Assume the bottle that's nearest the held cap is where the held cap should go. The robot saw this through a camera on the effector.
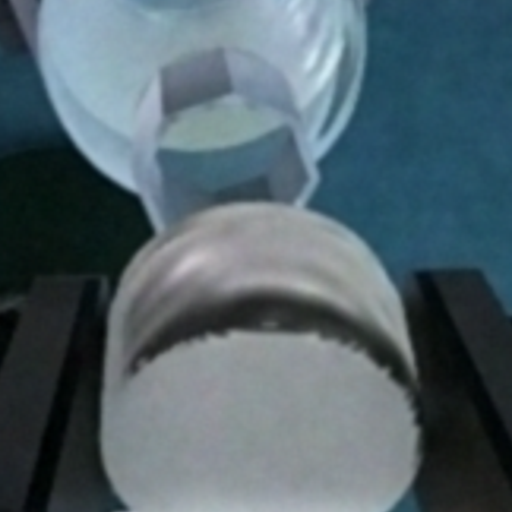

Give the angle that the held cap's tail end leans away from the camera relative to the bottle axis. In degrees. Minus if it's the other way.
1
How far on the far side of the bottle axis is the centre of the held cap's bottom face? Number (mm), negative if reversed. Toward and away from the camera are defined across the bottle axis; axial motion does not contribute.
-2
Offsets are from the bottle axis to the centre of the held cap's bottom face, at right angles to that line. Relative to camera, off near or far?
Near
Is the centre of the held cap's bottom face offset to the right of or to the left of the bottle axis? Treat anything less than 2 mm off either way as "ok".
ok
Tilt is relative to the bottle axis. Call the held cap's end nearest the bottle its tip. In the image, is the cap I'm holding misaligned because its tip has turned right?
Yes
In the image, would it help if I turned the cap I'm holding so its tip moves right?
No
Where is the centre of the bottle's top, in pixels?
[227, 178]
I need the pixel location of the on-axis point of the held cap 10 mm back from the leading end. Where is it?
[258, 383]
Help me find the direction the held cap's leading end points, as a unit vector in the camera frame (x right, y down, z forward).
[-0.02, -0.45, 0.89]
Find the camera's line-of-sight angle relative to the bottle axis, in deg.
31
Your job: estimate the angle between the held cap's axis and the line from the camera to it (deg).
40
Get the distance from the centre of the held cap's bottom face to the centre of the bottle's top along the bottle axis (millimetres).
32
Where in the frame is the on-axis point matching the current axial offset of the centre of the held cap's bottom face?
[252, 328]
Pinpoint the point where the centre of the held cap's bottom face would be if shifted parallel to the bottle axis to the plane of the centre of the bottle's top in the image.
[227, 168]
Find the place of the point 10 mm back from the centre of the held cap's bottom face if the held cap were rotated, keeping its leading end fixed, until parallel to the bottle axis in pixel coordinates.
[264, 381]
